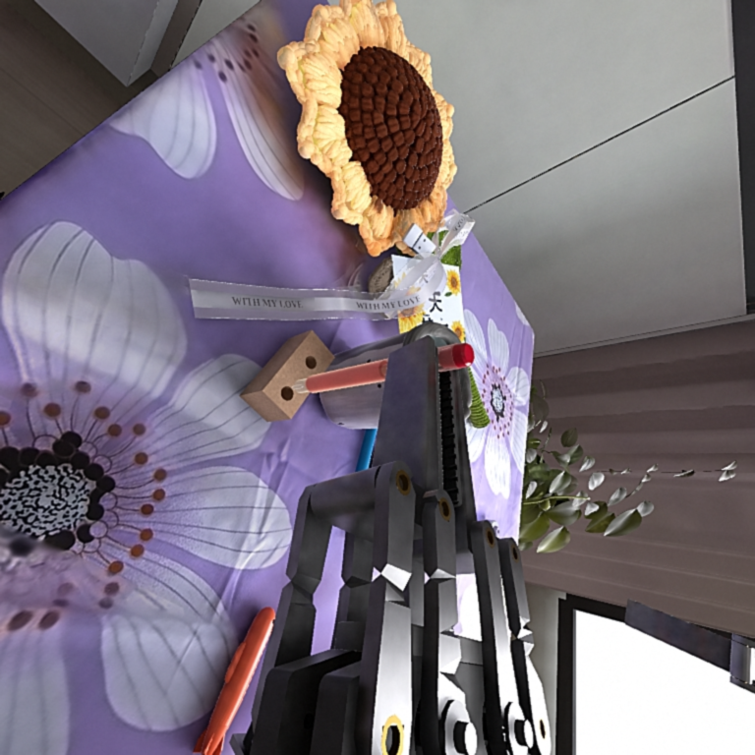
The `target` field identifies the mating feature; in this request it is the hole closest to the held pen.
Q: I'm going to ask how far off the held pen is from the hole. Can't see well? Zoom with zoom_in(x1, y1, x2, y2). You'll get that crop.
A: zoom_in(250, 340, 350, 440)
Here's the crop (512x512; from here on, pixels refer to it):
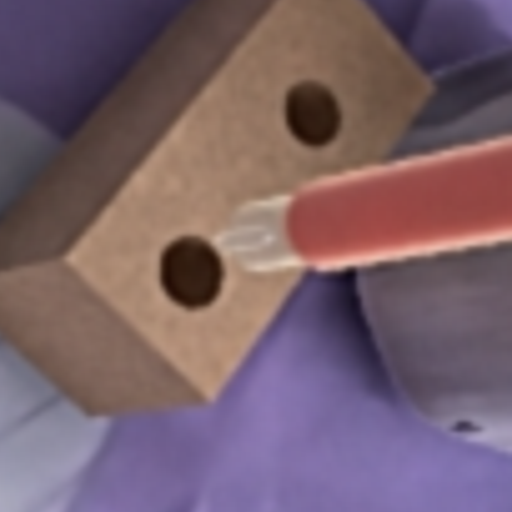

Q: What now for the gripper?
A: Move the held pen 3 mm down in the image and 2 mm farther from the camera. Then slide it straight in.
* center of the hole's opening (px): (191, 272)
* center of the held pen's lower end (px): (219, 243)
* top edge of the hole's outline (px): (184, 235)
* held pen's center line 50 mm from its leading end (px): (494, 190)
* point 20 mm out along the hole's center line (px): (285, 253)
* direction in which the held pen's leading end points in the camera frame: [-0.73, 0.13, 0.67]
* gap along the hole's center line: 10 mm
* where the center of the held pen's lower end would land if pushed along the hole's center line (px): (176, 253)
